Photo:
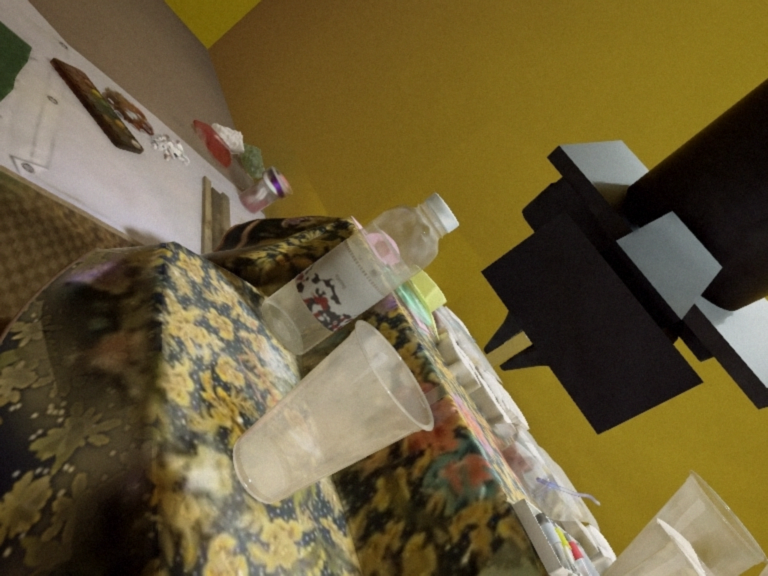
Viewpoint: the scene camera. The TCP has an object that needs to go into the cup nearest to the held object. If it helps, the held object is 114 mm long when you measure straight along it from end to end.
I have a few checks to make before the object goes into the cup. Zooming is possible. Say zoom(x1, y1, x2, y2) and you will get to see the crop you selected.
zoom(240, 200, 580, 540)
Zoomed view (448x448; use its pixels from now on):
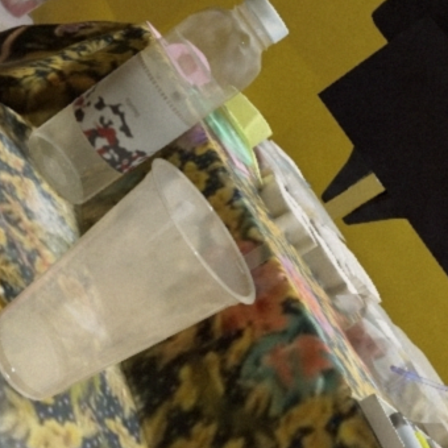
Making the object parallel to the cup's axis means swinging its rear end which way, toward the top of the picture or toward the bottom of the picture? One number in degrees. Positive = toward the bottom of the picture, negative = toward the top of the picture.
-1
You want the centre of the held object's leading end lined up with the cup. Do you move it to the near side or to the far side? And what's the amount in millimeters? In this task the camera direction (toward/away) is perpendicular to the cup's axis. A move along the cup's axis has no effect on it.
Hard to tell from this view: probably between 8 mm to the near side and 4 mm to the far side. A closer look or another angle would help.
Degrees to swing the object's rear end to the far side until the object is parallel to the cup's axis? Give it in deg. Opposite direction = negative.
25
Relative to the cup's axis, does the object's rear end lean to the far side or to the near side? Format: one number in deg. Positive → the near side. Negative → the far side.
25
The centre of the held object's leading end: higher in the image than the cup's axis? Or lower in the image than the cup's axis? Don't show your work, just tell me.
Lower
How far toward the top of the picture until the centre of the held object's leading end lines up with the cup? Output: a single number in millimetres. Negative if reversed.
25
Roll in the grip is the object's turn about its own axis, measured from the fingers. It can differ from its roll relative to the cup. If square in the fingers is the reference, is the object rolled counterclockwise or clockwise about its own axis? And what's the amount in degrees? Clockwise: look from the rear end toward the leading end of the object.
Hard to tell from this view: probably between 20° clockwise and 21° counterclockwise. A closer look or another angle would help.
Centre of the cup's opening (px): x=206, y=226
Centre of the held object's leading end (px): x=239, y=267
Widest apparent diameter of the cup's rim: 158 px
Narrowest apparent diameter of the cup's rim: 36 px
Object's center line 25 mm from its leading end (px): x=276, y=244
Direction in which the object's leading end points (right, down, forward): [-0.63, 0.57, 0.54]
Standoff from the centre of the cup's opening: 3 mm
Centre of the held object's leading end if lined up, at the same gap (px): x=210, y=224
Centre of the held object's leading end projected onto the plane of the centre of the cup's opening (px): x=235, y=270
